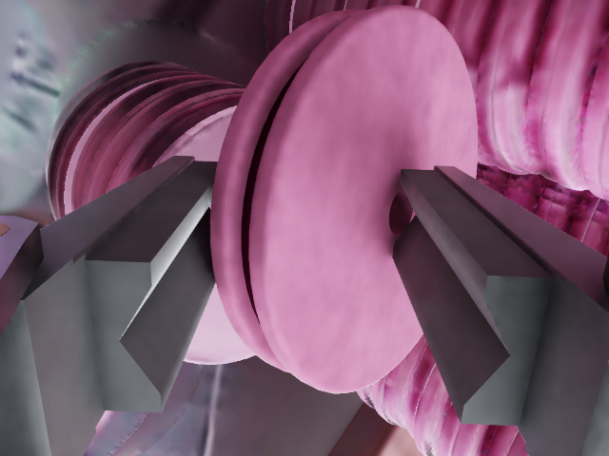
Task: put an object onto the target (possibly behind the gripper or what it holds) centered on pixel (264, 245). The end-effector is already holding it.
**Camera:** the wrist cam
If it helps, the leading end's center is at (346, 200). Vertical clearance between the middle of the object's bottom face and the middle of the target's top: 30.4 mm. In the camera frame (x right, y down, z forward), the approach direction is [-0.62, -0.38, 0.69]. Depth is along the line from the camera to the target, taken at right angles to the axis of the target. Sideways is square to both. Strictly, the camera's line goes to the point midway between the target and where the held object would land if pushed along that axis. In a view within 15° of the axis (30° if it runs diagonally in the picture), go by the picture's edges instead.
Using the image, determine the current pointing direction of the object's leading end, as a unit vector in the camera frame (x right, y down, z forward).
[-0.75, -0.20, 0.62]

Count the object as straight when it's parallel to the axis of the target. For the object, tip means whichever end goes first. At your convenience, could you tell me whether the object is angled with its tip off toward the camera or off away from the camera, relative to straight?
Toward

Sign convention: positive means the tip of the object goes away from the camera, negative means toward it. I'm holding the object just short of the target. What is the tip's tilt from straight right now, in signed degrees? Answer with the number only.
-4

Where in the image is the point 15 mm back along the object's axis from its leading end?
(398, 211)

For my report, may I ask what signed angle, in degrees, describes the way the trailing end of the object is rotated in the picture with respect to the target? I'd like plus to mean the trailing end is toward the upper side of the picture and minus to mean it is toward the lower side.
+12°

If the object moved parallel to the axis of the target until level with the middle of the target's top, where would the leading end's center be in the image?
(276, 166)

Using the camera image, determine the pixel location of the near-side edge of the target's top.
(148, 186)

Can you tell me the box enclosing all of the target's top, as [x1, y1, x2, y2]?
[124, 104, 364, 365]

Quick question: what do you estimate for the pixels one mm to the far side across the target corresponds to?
2.3

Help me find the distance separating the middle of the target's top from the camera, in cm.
15.2 cm

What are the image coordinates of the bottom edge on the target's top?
(192, 365)

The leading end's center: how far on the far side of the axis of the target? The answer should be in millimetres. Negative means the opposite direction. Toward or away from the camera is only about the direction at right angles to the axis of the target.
-12.3

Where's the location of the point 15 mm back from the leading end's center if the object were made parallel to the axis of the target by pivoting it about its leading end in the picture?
(391, 222)
